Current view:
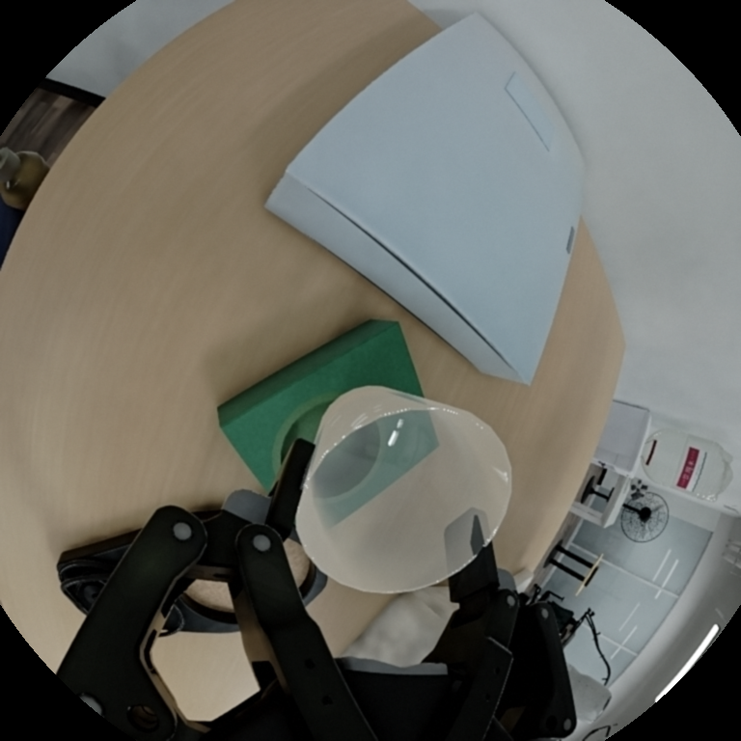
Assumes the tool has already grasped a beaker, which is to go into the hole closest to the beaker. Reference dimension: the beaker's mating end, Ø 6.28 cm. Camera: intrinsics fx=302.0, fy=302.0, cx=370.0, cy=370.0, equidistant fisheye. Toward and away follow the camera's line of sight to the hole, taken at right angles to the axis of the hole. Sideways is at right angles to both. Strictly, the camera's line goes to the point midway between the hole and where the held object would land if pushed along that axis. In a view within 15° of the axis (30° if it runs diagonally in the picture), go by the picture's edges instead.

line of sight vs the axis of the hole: 35 degrees
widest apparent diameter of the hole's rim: 108 px
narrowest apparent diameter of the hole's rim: 90 px
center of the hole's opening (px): (333, 452)
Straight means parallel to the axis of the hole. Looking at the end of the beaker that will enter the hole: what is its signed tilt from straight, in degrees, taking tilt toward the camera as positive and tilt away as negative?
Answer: -19°
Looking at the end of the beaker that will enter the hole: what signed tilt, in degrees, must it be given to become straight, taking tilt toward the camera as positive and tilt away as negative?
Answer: 19°
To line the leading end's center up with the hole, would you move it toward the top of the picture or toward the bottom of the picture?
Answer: down
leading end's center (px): (371, 438)
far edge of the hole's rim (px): (365, 477)
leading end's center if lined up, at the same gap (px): (346, 465)
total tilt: 22 degrees
